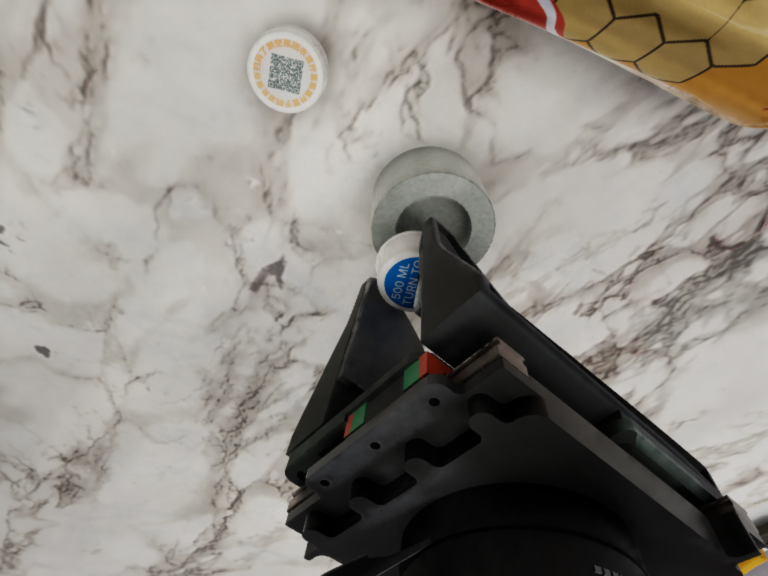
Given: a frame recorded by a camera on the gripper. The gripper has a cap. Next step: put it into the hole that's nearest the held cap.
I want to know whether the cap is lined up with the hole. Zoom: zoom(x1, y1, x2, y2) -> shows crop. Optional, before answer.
zoom(350, 140, 530, 320)
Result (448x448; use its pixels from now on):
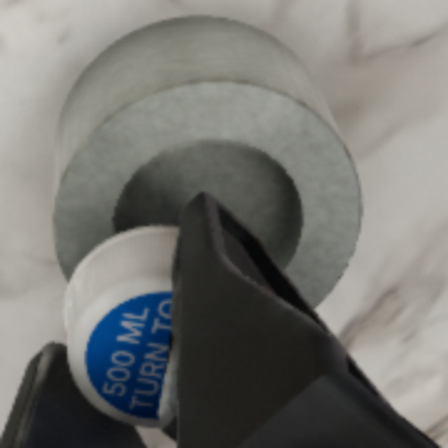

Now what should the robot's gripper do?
Move the cap 10.4 mm right and 8.1 mm towards the camera. Then slide it straight in.

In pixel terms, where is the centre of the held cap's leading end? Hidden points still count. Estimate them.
[156, 306]

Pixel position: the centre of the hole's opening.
[207, 227]

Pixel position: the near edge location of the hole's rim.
[194, 140]

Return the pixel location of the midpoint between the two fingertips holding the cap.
[177, 334]

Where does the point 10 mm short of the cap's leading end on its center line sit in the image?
[161, 340]

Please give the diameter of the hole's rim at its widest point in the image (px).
192 px

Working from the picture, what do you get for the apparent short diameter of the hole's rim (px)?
167 px

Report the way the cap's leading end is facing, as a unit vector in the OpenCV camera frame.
[-0.01, -0.58, 0.81]

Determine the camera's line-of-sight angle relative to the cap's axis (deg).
33°

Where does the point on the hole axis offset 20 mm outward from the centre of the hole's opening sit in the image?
[220, 288]

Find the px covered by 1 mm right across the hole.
6.0

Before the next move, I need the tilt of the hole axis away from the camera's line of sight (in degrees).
29°

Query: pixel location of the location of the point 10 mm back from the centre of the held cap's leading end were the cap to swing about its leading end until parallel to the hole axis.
[160, 339]

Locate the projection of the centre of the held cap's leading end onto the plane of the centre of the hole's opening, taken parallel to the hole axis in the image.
[153, 278]
